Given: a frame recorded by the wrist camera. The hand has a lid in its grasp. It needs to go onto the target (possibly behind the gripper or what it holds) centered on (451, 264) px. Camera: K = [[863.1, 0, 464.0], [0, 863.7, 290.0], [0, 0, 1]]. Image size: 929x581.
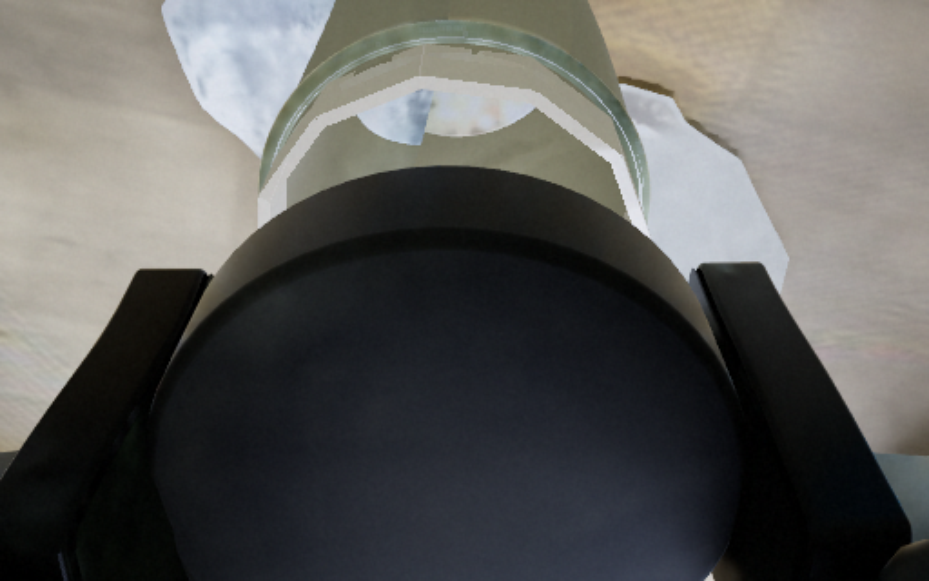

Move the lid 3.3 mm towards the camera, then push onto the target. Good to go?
No. Tilt the lid's rear end 6 degrees away from the camera, pivoting on its leading end. Then make that move, and guide it straight on.
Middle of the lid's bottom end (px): (450, 408)
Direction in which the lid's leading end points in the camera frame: [0.00, -0.49, 0.87]
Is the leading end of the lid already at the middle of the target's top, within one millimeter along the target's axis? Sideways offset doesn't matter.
No
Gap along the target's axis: 20.0 mm
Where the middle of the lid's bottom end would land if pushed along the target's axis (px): (456, 288)
